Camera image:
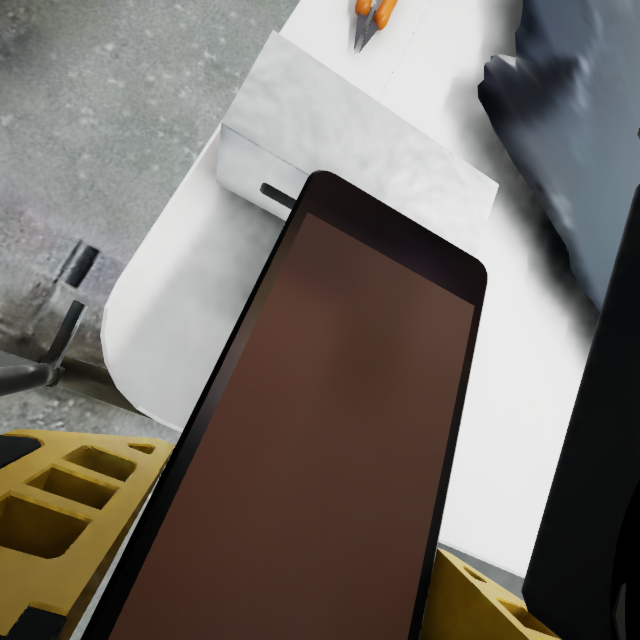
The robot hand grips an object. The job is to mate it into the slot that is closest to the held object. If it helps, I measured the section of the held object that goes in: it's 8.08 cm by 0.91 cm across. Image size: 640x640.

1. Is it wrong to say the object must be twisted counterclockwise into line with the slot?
Yes
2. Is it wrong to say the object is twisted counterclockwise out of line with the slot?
No
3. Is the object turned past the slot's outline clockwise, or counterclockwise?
counterclockwise
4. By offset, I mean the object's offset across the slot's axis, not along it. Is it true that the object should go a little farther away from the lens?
Yes
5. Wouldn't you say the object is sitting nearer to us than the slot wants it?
Yes
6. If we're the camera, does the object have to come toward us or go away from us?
away from us
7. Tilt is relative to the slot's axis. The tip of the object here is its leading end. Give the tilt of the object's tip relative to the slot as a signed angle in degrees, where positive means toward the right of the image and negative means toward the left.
-2°
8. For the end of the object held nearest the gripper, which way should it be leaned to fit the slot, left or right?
left
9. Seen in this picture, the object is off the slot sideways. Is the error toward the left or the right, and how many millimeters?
Toward the right, 23.8 mm
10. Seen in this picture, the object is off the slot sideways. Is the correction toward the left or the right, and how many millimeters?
Toward the left, 23.8 mm
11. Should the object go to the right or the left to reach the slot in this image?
The left
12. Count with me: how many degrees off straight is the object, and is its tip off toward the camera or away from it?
10 degrees, away from the camera.
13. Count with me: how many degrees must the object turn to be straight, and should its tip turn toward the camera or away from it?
10 degrees, toward the camera.
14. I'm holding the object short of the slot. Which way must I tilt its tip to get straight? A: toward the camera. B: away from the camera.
A
